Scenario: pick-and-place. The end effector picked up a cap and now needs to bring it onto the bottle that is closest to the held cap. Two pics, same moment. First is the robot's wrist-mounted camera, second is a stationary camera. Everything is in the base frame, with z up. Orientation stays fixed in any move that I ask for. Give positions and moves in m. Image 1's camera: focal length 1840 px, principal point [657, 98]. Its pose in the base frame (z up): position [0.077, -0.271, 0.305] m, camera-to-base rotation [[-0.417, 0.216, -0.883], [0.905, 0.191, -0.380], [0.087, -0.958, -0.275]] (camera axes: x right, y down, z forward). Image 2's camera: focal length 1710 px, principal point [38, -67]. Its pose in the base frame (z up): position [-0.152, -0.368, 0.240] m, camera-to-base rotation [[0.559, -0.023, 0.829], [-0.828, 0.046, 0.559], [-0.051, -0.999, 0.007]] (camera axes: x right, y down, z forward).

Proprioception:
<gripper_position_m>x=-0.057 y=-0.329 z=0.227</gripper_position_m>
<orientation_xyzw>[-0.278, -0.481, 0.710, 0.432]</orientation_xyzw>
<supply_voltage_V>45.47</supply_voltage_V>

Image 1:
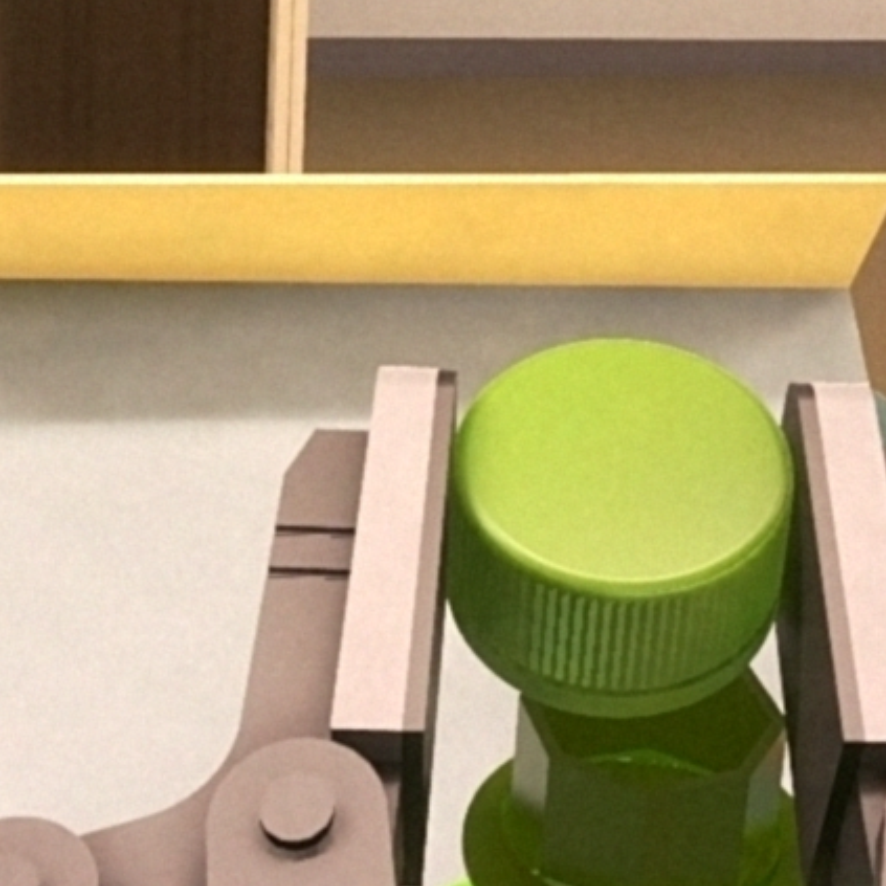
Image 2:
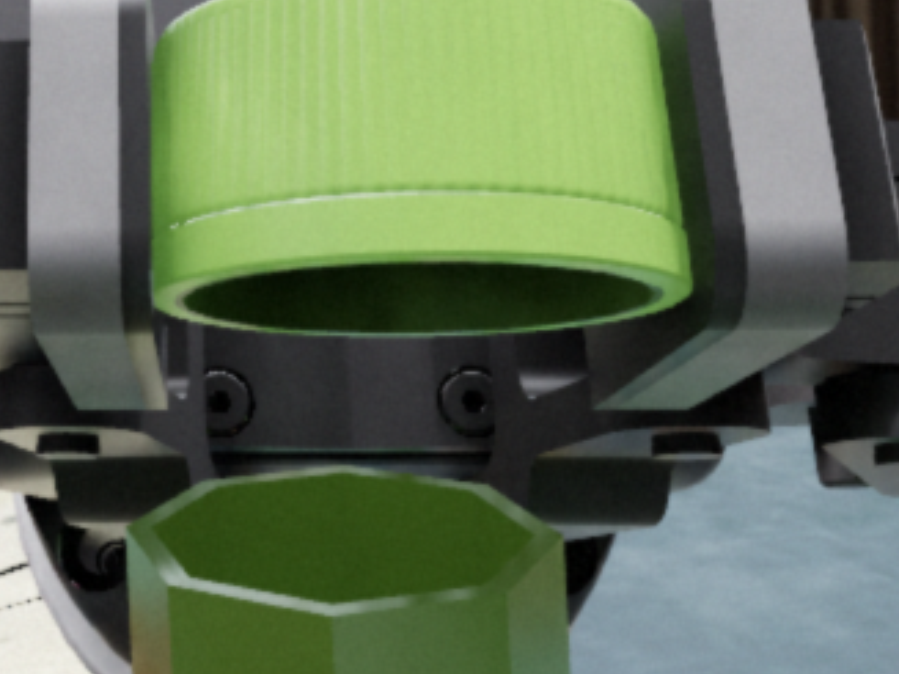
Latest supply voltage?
45.47 V
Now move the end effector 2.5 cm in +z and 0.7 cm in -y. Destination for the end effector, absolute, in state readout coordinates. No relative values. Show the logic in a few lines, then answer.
Now at x=-0.057 y=-0.329 z=0.227
Move by x=0.000 y=-0.007 z=0.025
x: -0.057 + 0.000 = -0.057
y: -0.329 - 0.007 = -0.336
z: 0.227 + 0.025 = 0.252
Answer: x=-0.057 y=-0.336 z=0.252
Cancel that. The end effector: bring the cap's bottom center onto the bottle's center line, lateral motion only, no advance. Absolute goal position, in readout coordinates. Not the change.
x=-0.059 y=-0.324 z=0.227
